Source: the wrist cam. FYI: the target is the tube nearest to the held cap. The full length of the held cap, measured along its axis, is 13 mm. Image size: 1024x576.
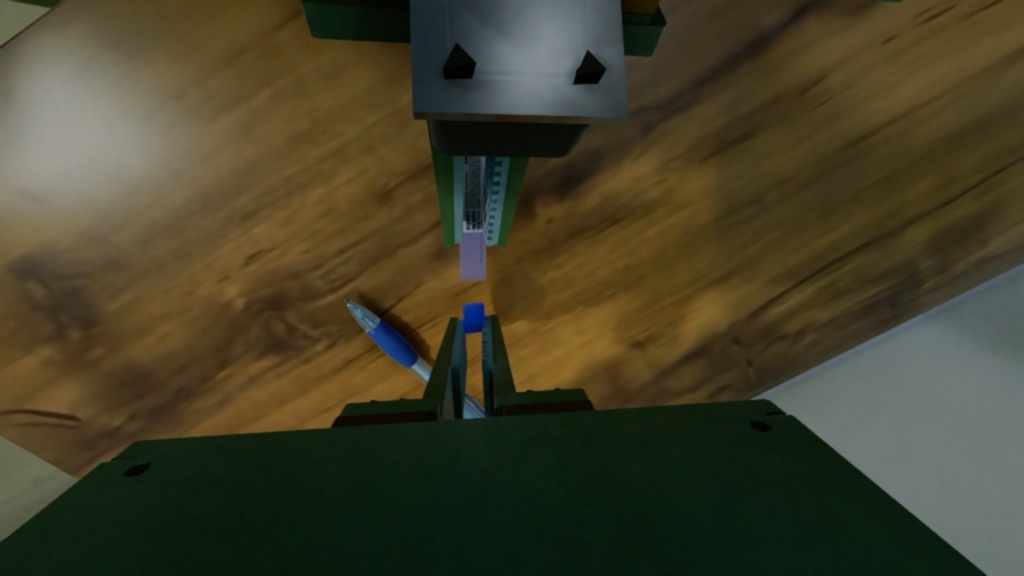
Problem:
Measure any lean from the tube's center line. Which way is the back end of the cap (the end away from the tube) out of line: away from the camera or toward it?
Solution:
Toward it
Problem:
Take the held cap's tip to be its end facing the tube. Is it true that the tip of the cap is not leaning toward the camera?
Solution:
Yes
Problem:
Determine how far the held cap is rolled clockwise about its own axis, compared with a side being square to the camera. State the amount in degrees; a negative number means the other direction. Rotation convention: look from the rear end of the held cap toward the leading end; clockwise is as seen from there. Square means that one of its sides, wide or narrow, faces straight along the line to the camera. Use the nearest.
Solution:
8
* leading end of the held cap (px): (473, 304)
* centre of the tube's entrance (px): (472, 278)
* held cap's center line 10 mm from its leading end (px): (474, 325)
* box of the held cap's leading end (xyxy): [462, 302, 484, 306]
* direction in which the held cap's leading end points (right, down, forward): [-0.02, -0.95, -0.31]
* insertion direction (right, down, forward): [0.04, -0.90, -0.44]
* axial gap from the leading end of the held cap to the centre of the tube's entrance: 12 mm
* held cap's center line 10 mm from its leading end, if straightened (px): (473, 323)
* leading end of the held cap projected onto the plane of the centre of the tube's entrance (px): (473, 278)
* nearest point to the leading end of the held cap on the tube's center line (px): (472, 304)
